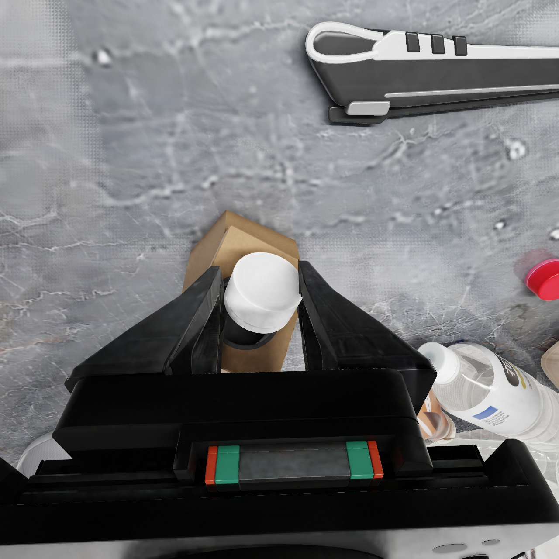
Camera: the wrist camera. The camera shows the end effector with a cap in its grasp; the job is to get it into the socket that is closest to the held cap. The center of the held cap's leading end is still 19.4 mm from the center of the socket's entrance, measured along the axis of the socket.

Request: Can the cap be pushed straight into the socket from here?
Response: Not yet. Swing the cap's tail end 2 deg right and 20 deg down in the image, pivoting on its leading end. Then push it straight in.
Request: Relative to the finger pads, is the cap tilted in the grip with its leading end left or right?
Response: Left
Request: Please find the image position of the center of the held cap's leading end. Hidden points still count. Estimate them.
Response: (258, 302)
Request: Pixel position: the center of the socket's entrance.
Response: (245, 310)
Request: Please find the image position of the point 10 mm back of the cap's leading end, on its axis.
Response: (265, 289)
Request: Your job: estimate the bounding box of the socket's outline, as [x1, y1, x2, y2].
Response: [211, 278, 277, 345]
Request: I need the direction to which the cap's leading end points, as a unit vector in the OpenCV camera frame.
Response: [-0.32, 0.60, 0.73]
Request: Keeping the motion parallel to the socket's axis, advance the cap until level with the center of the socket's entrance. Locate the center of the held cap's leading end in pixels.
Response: (245, 311)
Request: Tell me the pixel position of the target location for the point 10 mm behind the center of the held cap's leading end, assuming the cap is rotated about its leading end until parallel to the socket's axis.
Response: (266, 297)
